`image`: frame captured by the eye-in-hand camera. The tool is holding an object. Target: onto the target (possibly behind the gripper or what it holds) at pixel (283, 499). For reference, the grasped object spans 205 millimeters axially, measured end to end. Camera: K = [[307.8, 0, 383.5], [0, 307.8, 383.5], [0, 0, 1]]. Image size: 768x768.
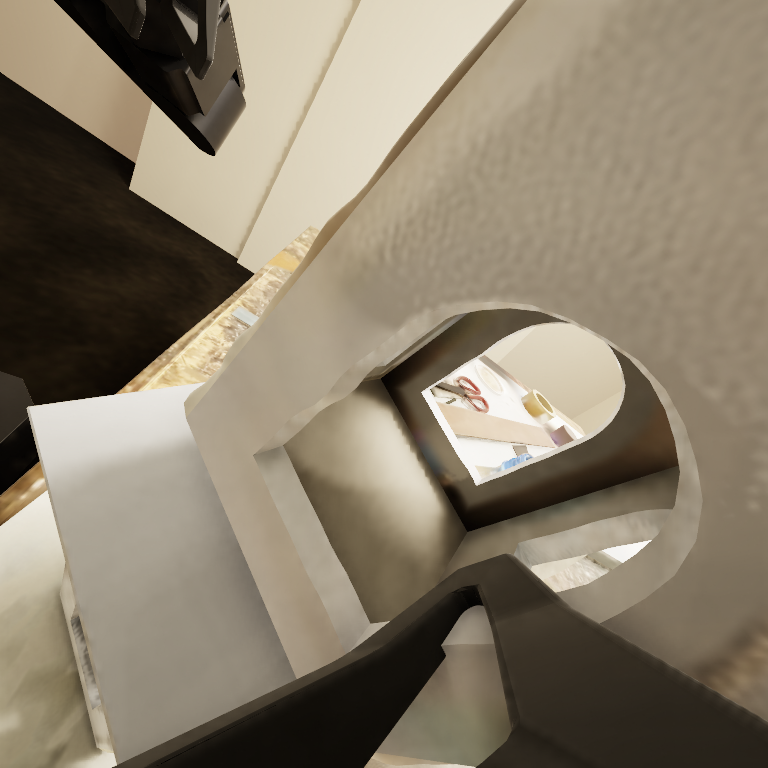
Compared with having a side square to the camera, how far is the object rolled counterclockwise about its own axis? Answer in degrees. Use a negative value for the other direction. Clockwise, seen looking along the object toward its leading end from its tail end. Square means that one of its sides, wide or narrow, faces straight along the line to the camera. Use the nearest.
6

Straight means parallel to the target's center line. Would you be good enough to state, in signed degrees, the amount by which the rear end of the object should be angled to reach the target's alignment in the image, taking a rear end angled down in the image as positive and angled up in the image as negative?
-7°

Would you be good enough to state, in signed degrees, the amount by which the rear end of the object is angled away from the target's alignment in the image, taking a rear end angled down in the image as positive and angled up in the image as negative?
+7°

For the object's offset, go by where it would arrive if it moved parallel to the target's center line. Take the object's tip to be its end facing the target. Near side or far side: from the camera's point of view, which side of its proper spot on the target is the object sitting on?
Far side

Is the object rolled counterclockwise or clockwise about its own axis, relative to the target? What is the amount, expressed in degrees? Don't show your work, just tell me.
Counterclockwise, 1 deg

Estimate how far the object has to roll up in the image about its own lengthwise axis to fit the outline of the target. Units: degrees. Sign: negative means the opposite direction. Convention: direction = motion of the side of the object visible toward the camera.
1

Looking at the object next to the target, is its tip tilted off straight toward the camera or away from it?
Its tip is tilted off toward the camera.

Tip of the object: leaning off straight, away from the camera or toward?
Toward

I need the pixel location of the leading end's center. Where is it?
[365, 487]

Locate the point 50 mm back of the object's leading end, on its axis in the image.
[472, 434]

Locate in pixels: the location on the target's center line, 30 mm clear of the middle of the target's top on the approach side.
[319, 465]

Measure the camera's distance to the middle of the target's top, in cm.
13.9 cm

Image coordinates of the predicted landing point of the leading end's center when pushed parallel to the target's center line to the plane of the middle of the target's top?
[332, 511]

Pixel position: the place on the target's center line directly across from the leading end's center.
[312, 471]
